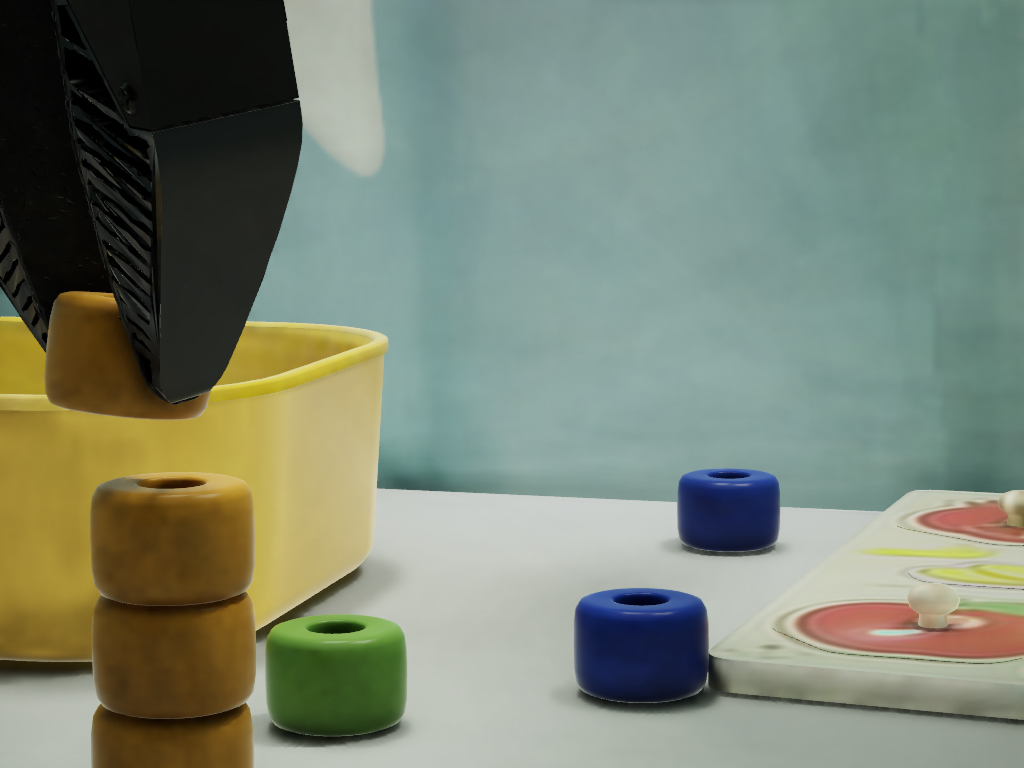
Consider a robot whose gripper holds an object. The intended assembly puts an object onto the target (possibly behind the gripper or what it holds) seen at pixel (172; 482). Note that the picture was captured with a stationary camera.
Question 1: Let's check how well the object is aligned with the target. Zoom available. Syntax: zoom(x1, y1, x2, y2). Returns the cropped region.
zoom(0, 220, 460, 680)
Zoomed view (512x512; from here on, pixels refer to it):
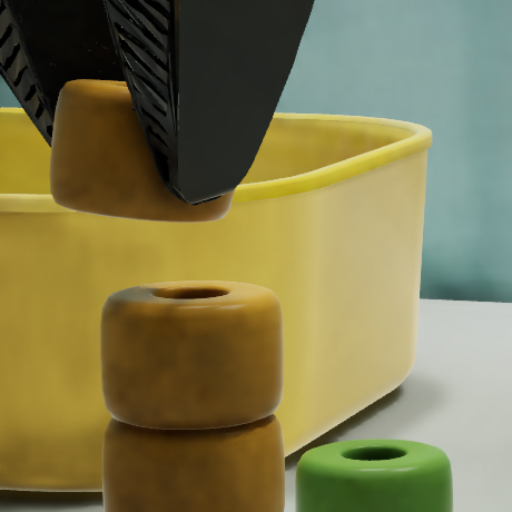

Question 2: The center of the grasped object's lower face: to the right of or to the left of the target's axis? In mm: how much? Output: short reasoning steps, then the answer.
Lower end at (139, 212), target at (191, 291)
Gap along the axis ≈ 12.9 mm
Pushed straight on, it lands at (141, 296)
Its miss has a component of 50.2 px to the left
Scale that way ≈ 6.59 px/mm
Offset = 50.2 / 6.59 = 7.6 mm
Final answer: left, 7.6 mm

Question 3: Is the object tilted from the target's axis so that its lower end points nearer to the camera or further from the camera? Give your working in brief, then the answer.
Lower end at (139, 212)
10 mm back along its center line: (145, 147)
If it were straight, that would be at (137, 147)
The difference has a component of 0.3 px further from the camera
At about 0.71 px/mm, that's 0.3 / 0.71 = 0.4 mm
Its top leans asin(0.4 / 10) = 2° that way, so its lower end points nearer to the camera
Final answer: nearer

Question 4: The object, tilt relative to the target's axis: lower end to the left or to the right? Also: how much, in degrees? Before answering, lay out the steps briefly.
Lower end at (139, 212)
10 mm back along its center line: (145, 147)
If it were straight, that would be at (137, 147)
The difference has a component of 7.9 px to the right
At about 6.67 px/mm, that's 7.9 / 6.67 = 1.2 mm
Its top leans asin(1.2 / 10) = 7° that way, so its lower end points to the left
Final answer: left, 7 degrees

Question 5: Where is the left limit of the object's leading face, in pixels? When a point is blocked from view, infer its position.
(50, 204)

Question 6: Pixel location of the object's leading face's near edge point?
(139, 221)

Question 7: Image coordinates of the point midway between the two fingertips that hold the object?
(155, 188)

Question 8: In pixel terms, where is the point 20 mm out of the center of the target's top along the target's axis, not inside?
(188, 163)

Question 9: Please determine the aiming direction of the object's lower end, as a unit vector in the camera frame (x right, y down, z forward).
[-0.11, 0.99, 0.07]

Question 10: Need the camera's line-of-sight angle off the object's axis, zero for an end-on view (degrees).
85 degrees

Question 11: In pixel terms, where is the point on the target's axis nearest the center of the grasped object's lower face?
(189, 208)
